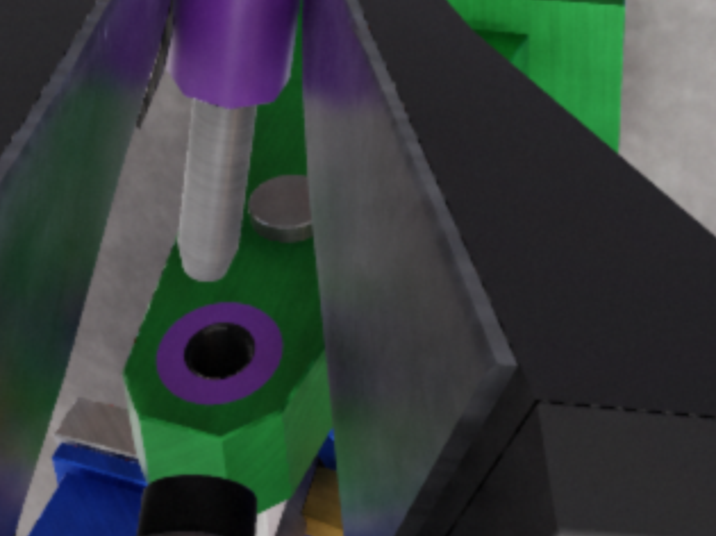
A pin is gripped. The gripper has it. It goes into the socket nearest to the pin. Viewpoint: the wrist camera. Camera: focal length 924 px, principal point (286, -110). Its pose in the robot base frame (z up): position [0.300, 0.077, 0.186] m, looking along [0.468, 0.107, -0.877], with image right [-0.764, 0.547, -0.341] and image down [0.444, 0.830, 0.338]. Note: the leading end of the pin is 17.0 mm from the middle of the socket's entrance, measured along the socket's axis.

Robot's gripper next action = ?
Tilt the pin's rear end 12° left and 3° away from the camera, pivoting on its leading end. Shift the pin 2.8 mm away from the camera. Then push it straight in.
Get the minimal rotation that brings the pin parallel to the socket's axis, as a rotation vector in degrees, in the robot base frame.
[-3, 2, 12]
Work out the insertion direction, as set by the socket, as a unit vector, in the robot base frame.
[0.49, 0.87, 0.01]
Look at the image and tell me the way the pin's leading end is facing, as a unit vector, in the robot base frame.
[0.66, 0.74, 0.08]
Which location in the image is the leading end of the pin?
(205, 267)
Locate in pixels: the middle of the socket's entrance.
(219, 350)
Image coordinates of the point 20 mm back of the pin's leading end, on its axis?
(220, 139)
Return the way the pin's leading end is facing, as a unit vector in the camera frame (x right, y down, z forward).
[-0.13, 0.94, 0.32]
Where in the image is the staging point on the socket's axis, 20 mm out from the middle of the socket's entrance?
(202, 234)
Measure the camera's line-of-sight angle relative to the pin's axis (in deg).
49°
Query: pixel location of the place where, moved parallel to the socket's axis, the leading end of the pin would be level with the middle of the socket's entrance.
(220, 366)
